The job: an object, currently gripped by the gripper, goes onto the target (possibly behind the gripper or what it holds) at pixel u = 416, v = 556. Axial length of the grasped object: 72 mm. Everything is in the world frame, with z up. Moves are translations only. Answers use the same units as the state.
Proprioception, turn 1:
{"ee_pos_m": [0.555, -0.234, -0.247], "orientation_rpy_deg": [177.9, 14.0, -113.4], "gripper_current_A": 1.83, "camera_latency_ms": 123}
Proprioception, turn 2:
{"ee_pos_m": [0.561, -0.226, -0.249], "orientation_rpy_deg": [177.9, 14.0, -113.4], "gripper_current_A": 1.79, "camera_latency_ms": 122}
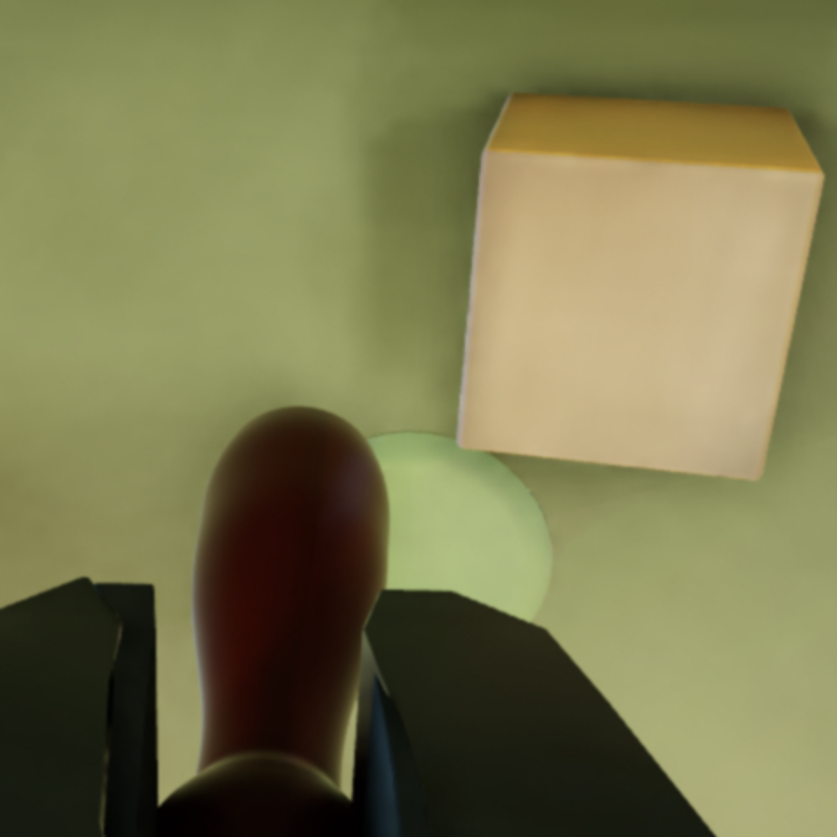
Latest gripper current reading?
1.79 A
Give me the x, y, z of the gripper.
[0.561, -0.226, -0.249]
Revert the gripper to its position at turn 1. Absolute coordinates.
[0.555, -0.234, -0.247]
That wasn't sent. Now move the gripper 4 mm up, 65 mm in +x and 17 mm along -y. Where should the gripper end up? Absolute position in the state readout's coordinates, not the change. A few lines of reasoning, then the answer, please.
Now at [0.561, -0.226, -0.249]
Move by [0.065, -0.017, 0.004]
x: 0.561 + 0.065 = 0.626
y: -0.226 - 0.017 = -0.243
z: -0.249 + 0.004 = -0.245
Answer: [0.626, -0.243, -0.245]
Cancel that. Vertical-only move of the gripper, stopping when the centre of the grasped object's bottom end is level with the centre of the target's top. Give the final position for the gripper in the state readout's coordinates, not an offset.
[0.561, -0.226, -0.274]
